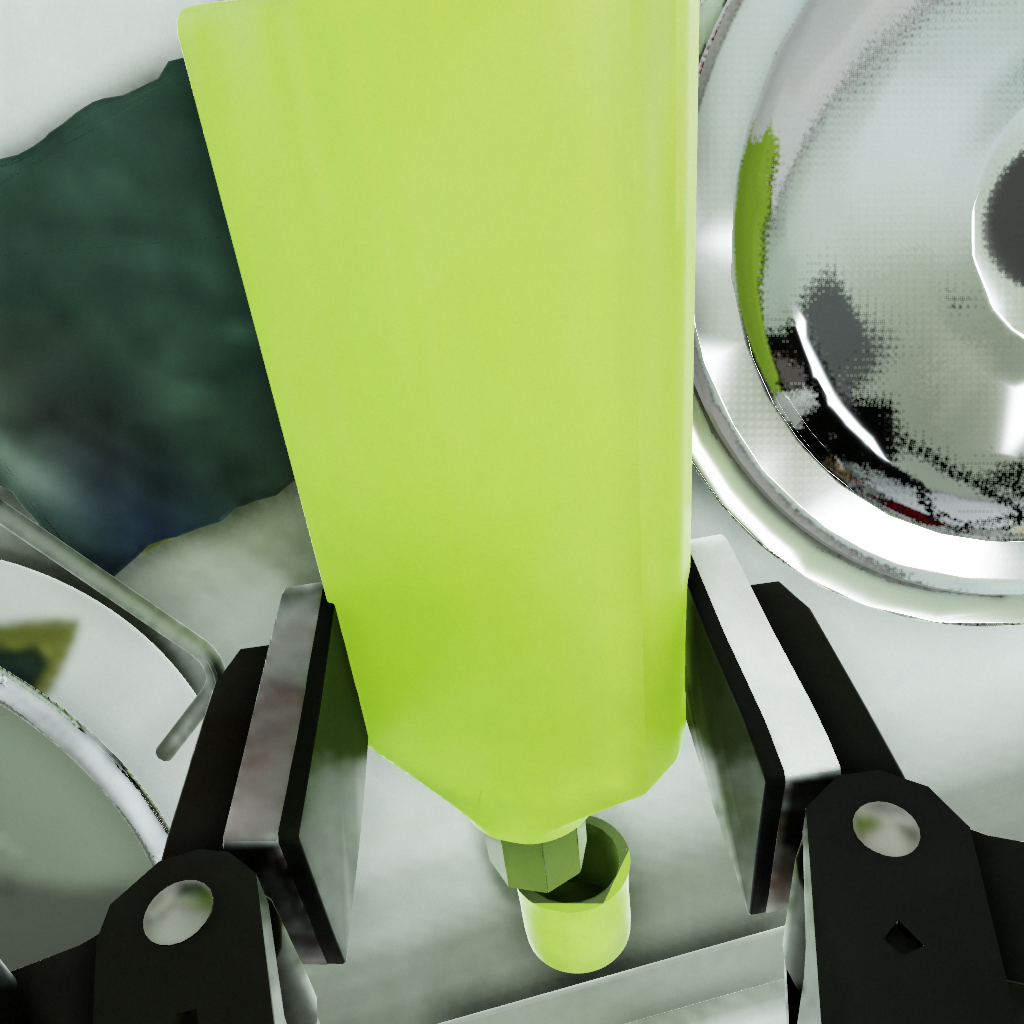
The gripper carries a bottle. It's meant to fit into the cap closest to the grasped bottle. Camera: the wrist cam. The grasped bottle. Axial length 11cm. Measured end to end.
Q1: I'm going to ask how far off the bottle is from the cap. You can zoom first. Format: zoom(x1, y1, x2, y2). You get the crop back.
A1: zoom(270, 504, 790, 1024)
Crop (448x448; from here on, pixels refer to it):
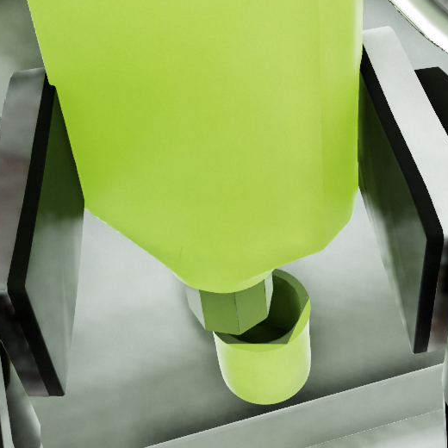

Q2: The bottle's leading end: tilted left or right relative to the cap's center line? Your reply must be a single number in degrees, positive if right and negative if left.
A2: -1.0
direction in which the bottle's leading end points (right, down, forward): [0.10, 0.84, 0.53]
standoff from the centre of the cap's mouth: 13.4 mm
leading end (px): (231, 297)
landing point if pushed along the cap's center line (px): (238, 348)
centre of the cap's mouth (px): (258, 306)
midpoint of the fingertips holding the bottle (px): (205, 82)
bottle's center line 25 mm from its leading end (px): (218, 193)

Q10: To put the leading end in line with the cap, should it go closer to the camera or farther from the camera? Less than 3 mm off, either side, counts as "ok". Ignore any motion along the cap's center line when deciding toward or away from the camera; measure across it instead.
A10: farther
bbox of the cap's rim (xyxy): [216, 273, 301, 343]

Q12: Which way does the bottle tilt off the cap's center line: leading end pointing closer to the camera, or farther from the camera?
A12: farther

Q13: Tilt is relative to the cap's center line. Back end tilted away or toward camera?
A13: toward
